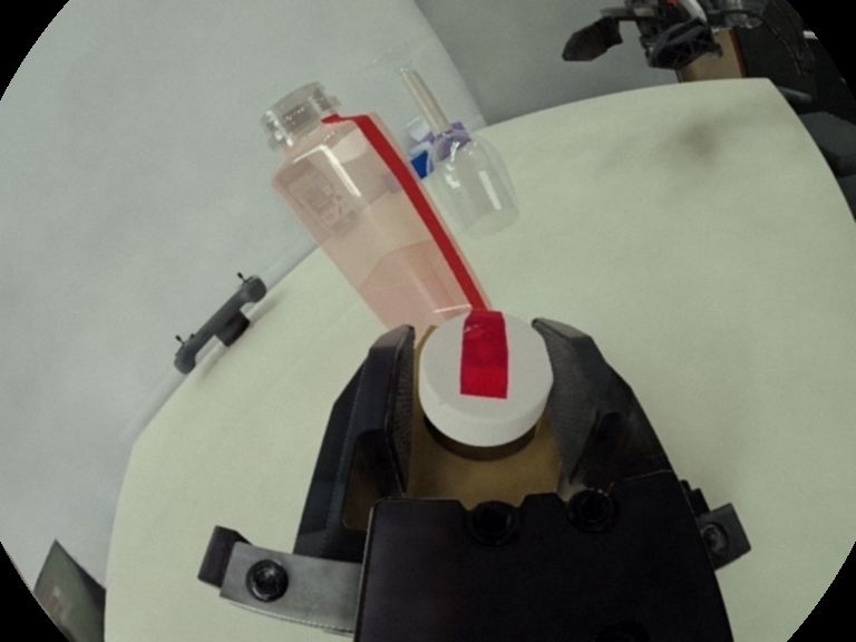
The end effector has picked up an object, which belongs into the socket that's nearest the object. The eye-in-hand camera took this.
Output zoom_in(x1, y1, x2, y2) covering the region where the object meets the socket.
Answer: zoom_in(390, 310, 590, 510)
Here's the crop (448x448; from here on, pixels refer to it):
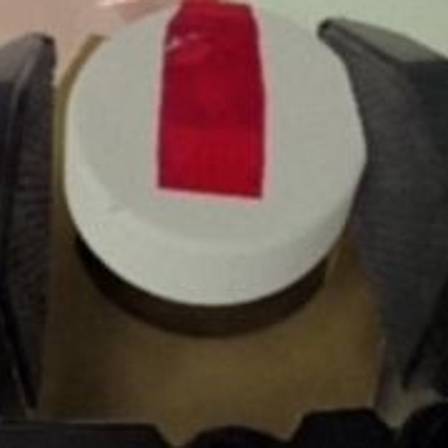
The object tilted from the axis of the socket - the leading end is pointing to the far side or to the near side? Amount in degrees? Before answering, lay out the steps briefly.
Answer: If it were straight, the object would be seen about 38° from end-on
It's seen about 30° from end-on
Its rear end leans 38 - 30 = 8° to the near side, so its leading end points to the far side
Final answer: far side, 8°
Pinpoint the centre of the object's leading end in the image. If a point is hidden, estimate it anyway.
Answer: [210, 168]
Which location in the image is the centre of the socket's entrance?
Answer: [208, 215]
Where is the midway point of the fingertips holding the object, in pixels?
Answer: [205, 35]
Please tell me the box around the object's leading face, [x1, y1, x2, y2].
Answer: [66, 57, 351, 304]
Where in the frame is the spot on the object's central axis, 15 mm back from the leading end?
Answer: [220, 107]
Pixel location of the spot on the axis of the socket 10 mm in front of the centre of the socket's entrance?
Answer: [215, 176]
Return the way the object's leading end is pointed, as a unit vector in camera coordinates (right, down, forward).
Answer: [0.06, 0.66, 0.75]
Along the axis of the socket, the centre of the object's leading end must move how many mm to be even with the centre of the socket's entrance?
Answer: 12.4 mm
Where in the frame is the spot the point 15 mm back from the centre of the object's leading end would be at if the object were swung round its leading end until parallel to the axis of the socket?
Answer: [221, 95]
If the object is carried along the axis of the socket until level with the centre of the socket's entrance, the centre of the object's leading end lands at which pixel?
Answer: [202, 218]
